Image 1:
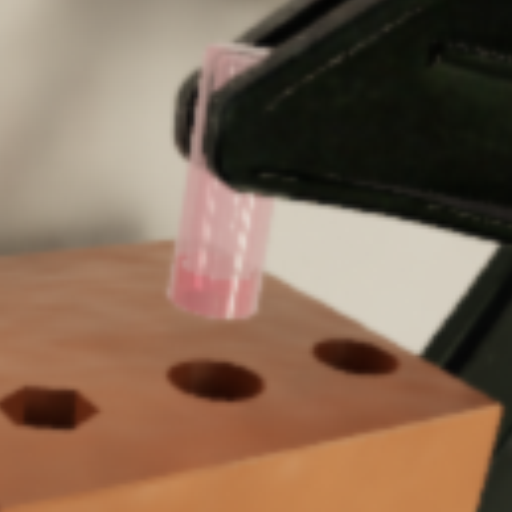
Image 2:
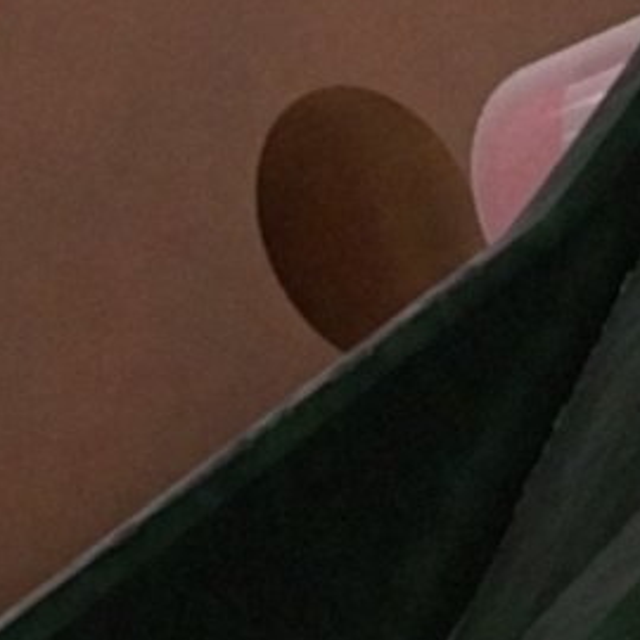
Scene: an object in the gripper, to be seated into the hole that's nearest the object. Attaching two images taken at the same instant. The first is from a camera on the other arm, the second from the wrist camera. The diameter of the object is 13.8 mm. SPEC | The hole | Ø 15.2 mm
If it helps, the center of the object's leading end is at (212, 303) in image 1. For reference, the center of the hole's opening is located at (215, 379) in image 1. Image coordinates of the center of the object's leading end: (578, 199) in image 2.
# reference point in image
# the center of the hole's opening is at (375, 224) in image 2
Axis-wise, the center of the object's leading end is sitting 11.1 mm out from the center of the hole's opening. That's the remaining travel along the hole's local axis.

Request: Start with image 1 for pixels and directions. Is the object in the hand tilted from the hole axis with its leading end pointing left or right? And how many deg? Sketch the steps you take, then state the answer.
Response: Leading end at (212, 303)
30 mm back along its center line: (241, 109)
If it were straight, that would be at (229, 108)
The difference has a component of 12.7 px right
At about 6.95 px/mm, that's 12.7 / 6.95 = 1.8 mm
Its rear end leans asin(1.8 / 30) = 3° that way, so its leading end points left
Answer: left, 3 degrees

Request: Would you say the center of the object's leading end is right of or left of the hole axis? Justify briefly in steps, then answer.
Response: Leading end at (212, 303), hole at (215, 379)
Gap along the axis ≈ 11.1 mm
Pushed straight in, it lands at (204, 369)
Its miss has a component of 12.2 px left
Scale that way ≈ 6.44 px/mm
Offset = 12.2 / 6.44 = 1.9 mm
Answer: left

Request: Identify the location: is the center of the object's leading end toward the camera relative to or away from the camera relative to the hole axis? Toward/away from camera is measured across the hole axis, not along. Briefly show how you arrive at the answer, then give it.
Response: Image 1: leading end at (212, 303), hole at (215, 379)
Image 2: leading end at (578, 199), hole at (375, 224)
Let g be the gap along the axis, d the offset away from image 1's camera, and s the offset to the right in image 1
s ≈ -1.9 mm
In image 1 it looks 11.5 mm out along the axis: 0.92 g + 0.4 d = 11.5
In image 2 it looks 3.0 mm across the axis (down is positive): 0.99 d + 0.15 s = 3.0
Solving: g = 11.1 mm, d = 3.3 mm
Answer: away
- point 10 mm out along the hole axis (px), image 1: (223, 319)
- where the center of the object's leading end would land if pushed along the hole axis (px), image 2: (429, 263)

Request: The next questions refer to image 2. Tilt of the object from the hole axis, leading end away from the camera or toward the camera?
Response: away
